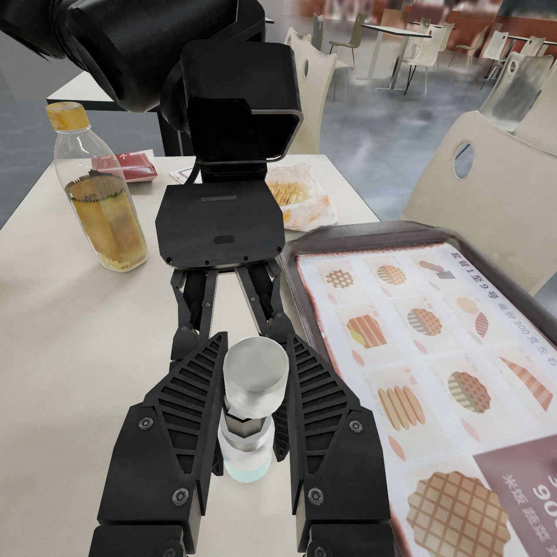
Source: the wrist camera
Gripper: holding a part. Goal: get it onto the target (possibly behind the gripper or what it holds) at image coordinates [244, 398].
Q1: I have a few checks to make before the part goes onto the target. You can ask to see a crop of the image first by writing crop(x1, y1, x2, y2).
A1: crop(200, 330, 310, 440)
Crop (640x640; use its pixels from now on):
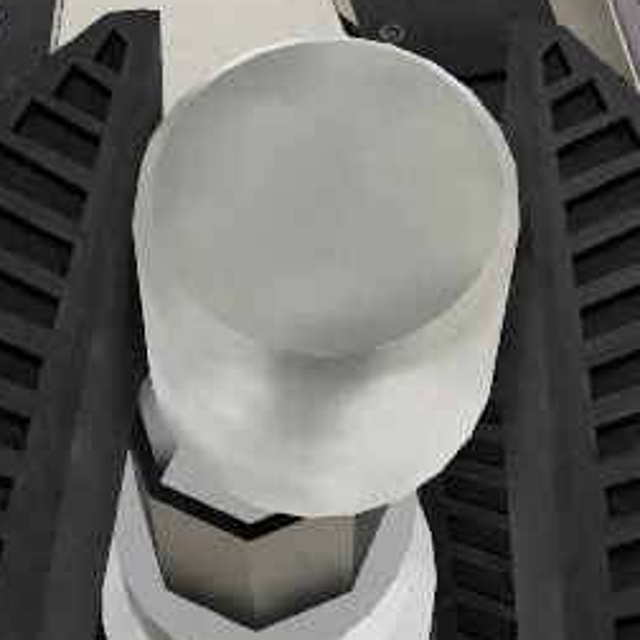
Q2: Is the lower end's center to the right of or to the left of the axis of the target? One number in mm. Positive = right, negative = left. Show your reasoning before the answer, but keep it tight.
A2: Lower end at [324, 340], target at [259, 396]
Gap along the axis ≈ 7.8 mm
Pushed straight on, it lands at [324, 378]
Its miss has a component of 64.8 px right
Scale that way ≈ 11.08 px/mm
Offset = 64.8 / 11.08 = 5.8 mm
Answer: 5.8
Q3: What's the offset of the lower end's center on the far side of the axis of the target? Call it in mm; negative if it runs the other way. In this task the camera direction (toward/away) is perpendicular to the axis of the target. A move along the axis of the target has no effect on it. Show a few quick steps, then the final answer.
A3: Lower end at [324, 340], target at [259, 396]
Gap along the axis ≈ 7.8 mm
Pushed straight on, it lands at [324, 378]
Its miss has a component of 12.8 px to the far side
Scale that way ≈ 10.8 px/mm
Offset = 12.8 / 10.8 = 1.2 mm
Answer: 1.2
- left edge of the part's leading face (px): [149, 350]
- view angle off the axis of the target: 24°
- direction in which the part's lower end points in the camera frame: [-0.07, 0.73, 0.68]
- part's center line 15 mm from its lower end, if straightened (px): [324, 257]
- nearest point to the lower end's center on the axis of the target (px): [257, 357]
